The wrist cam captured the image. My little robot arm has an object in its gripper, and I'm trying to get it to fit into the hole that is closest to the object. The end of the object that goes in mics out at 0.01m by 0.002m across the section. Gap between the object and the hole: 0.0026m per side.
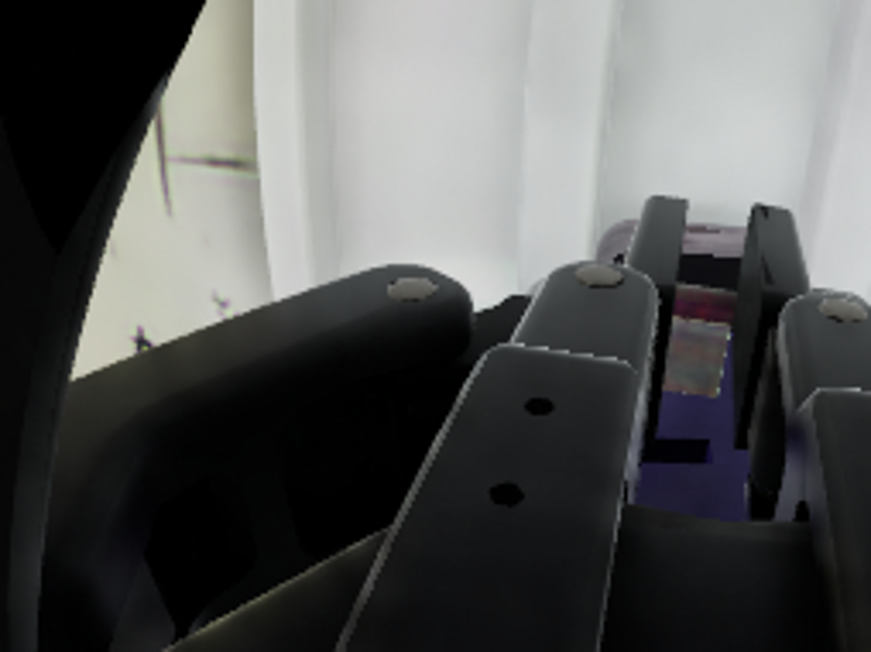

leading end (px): [689, 391]
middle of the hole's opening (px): [670, 450]
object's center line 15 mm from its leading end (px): [702, 317]
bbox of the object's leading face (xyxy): [660, 384, 717, 398]
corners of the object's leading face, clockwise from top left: [661, 384], [717, 392], [717, 398], [660, 391]
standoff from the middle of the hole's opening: 11.7 mm
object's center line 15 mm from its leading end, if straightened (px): [700, 317]
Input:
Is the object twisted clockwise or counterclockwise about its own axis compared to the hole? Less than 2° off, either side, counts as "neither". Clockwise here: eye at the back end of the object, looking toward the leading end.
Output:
clockwise
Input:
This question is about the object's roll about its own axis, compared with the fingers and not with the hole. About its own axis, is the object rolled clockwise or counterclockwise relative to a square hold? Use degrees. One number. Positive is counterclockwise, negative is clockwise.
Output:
1
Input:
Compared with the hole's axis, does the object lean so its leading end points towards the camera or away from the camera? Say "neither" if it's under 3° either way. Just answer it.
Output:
neither
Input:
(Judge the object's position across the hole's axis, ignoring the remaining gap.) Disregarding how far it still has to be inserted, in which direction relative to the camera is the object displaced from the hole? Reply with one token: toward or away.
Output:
away
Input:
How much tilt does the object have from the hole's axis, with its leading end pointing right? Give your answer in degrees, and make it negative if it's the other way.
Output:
-1
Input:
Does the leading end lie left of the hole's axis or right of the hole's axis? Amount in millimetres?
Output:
1.8 mm right
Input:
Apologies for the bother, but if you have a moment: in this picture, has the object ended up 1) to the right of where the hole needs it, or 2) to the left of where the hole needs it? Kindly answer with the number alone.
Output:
1
